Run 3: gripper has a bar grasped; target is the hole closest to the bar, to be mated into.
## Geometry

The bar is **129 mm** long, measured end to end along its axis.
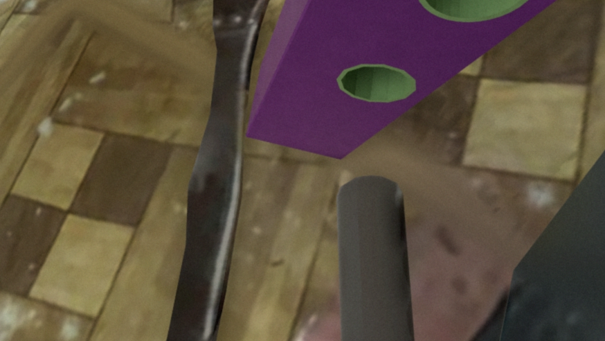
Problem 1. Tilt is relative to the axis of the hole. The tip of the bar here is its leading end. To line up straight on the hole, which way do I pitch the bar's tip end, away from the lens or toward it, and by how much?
Away from the lens, 4°
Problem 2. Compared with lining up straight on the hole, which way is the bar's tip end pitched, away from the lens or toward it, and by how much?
Toward the lens, 4°
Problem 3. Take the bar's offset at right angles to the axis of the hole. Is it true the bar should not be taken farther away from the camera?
Yes
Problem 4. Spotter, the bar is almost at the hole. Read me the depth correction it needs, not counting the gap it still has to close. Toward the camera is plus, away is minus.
+11.5 mm
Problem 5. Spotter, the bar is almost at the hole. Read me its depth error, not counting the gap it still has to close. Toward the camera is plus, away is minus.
-11.5 mm
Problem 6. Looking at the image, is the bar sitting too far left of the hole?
No
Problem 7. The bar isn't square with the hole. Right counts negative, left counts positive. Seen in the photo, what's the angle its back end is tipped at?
-9°
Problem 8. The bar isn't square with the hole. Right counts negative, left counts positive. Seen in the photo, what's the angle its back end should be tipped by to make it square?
9°
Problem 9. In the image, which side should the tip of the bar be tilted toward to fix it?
Right
